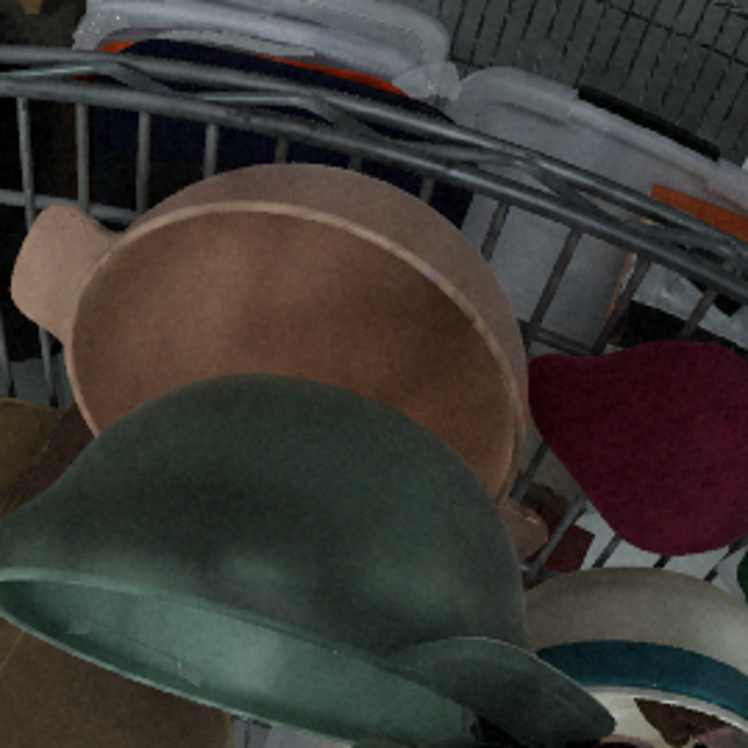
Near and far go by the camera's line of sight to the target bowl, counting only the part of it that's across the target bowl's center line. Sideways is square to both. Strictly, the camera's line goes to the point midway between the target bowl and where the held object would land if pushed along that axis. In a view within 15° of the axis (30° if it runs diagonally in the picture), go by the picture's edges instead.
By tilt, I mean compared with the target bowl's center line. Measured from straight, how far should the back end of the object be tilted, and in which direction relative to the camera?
17.0°, toward the camera
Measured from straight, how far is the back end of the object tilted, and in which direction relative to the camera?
17.0°, away from the camera
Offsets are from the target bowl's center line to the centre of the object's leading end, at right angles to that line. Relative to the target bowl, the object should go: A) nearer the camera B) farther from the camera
B
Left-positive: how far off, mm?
-13.8 mm
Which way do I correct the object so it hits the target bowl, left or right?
left
